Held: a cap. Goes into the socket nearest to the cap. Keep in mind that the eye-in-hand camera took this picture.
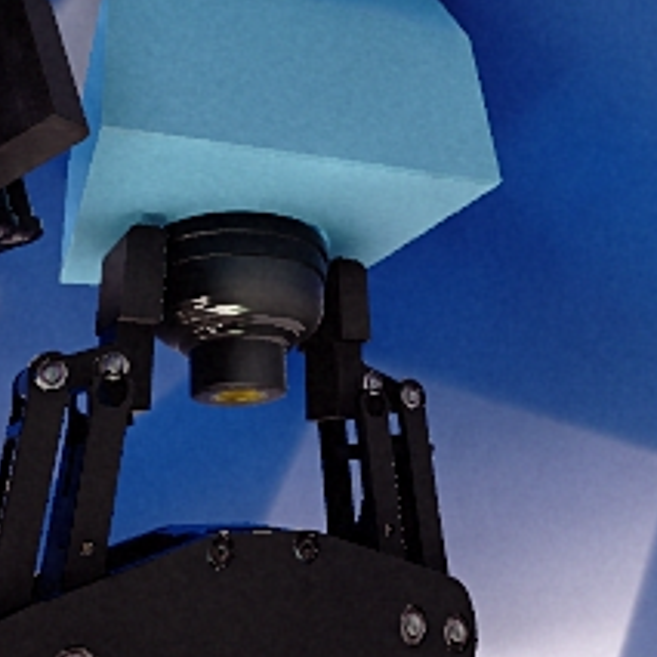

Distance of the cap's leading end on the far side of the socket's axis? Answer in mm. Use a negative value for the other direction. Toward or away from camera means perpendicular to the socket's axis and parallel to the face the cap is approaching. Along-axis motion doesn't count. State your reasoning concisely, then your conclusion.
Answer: Leading end at [233, 253], socket at [233, 250]
Gap along the axis ≈ 1.7 mm
Pushed straight in, it lands at [233, 246]
Its miss has a component of 4.4 px towards the camera
Scale that way ≈ 1.56 px/mm
Offset = 4.4 / 1.56 = 2.8 mm
Answer: -2.8
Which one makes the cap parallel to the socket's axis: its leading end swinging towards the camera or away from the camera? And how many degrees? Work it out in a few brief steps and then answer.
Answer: If it were straight, the cap would be seen about 70° from end-on
It's seen about 65° from end-on
Its back end leans 70 - 65 = 5° towards the camera, so its leading end points away from the camera
Answer: 5° towards
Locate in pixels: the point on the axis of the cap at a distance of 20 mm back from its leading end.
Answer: [236, 341]
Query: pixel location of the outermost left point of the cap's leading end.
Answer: [139, 257]
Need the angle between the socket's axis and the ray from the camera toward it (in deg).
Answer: 70
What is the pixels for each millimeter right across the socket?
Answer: 4.4
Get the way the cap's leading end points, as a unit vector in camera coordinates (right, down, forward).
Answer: [-0.06, -0.88, 0.46]
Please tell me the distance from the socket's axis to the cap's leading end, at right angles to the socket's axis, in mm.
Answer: 2.8
